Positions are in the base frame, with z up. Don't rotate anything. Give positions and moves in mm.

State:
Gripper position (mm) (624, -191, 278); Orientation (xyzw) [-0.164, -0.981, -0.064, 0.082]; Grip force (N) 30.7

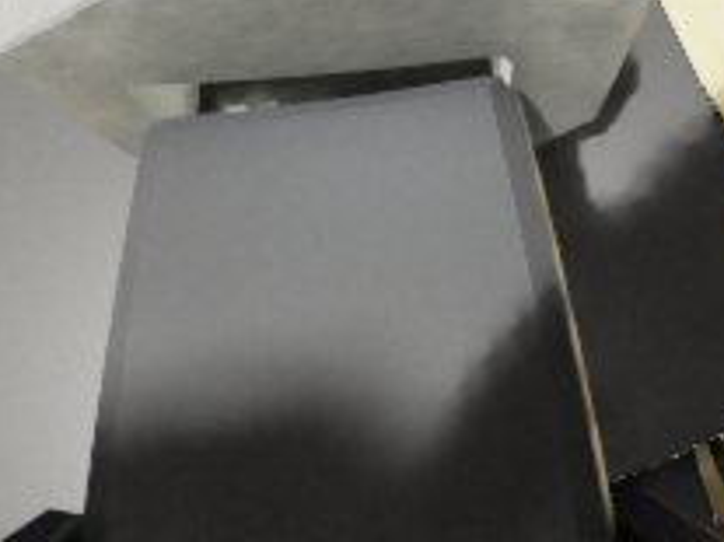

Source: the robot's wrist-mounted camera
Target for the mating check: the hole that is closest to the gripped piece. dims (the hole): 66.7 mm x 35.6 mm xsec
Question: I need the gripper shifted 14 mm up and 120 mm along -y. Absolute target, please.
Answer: (624, -311, 292)
